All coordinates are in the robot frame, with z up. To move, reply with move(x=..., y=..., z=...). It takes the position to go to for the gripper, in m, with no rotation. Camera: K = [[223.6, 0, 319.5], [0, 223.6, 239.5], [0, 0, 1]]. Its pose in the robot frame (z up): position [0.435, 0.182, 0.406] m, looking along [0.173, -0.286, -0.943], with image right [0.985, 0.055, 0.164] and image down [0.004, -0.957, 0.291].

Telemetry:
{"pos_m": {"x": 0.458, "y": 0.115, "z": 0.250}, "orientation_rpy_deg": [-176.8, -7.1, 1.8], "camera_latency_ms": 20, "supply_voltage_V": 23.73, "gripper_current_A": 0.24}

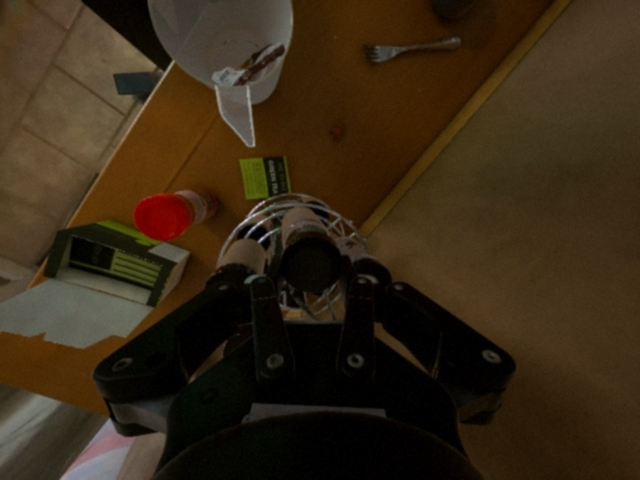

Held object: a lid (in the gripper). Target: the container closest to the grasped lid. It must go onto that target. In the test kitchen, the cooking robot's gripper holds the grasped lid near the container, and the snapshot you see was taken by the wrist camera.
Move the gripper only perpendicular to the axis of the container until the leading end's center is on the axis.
move(x=0.458, y=0.117, z=0.250)

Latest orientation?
[-176.8, -7.1, 1.8]

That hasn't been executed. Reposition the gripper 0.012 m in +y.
move(x=0.458, y=0.127, z=0.250)
